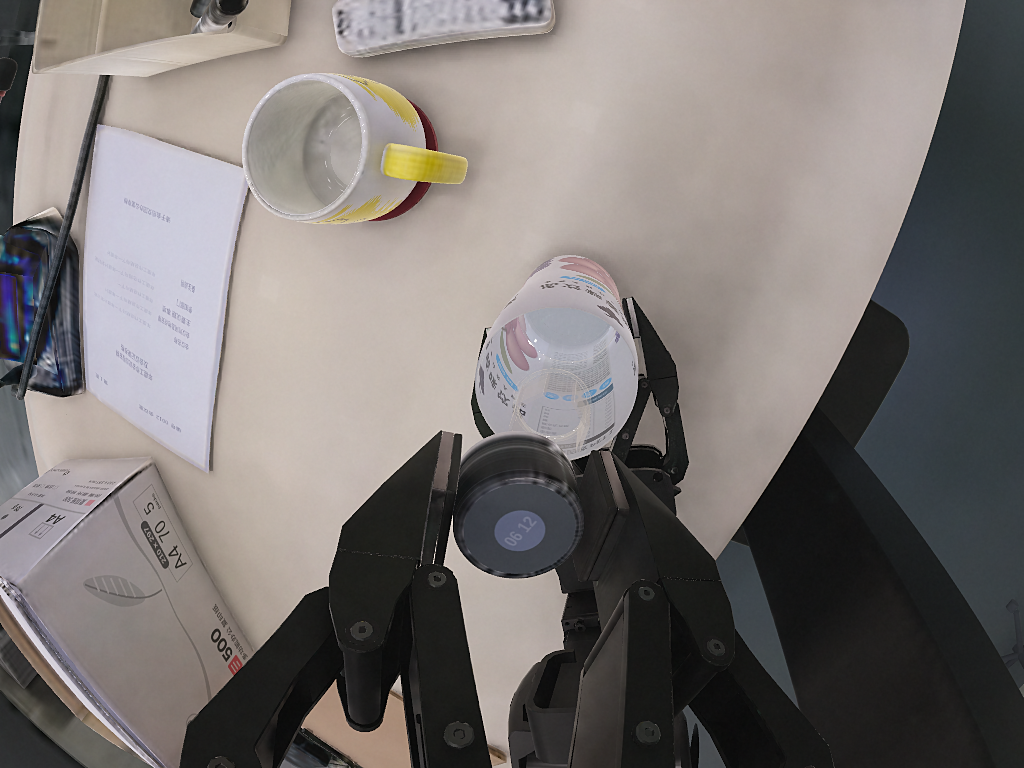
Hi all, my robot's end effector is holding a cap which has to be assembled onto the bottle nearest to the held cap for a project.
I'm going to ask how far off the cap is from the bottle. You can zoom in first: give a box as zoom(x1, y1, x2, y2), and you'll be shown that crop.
zoom(340, 290, 600, 550)
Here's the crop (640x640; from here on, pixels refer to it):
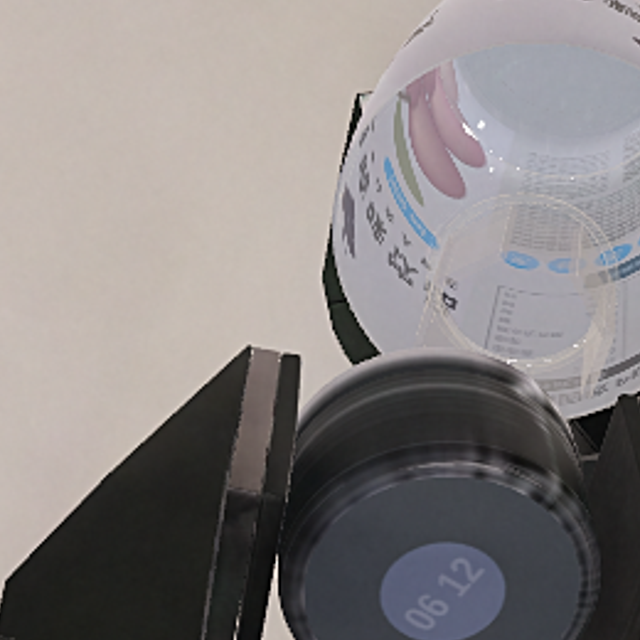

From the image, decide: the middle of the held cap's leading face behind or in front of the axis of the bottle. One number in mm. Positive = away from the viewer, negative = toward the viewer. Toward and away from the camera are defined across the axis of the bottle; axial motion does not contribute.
-0.6

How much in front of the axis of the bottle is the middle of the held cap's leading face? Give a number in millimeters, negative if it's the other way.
+0.6

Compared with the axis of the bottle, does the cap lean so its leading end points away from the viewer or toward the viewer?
away

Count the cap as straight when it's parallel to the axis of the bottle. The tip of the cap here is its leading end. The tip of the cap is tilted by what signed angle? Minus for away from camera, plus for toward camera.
-5.2°

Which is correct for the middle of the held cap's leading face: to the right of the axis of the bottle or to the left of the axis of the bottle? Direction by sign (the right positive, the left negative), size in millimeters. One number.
-5.9

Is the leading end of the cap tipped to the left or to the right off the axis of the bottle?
left

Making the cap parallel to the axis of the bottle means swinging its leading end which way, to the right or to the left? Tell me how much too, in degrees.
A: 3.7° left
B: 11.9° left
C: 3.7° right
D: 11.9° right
D
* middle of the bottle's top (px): (512,343)
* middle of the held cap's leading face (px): (428,482)
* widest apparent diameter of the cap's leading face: 301 px
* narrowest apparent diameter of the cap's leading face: 257 px
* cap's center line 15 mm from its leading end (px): (439,563)
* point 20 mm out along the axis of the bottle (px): (497,421)
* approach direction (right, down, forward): [0.15, -0.38, 0.91]
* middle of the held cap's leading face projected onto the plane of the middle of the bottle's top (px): (469,329)
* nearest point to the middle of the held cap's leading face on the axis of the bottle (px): (482,499)
